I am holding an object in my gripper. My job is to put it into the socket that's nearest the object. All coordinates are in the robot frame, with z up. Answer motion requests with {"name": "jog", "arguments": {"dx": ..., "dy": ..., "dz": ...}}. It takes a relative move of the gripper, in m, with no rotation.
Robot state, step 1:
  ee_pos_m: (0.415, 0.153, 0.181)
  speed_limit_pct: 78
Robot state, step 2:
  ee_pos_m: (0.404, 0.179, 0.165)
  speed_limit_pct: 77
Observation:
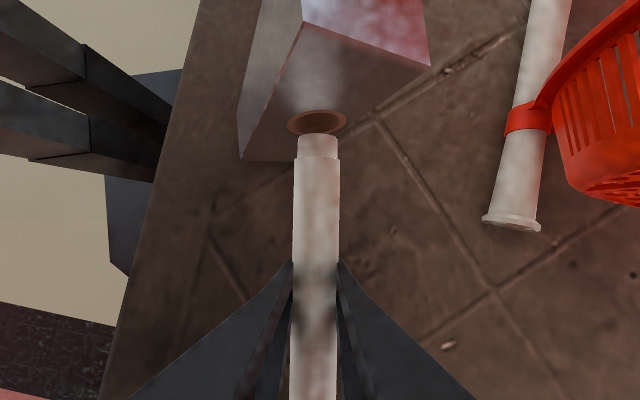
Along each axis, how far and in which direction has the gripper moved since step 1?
(-0.011, 0.026, -0.016)
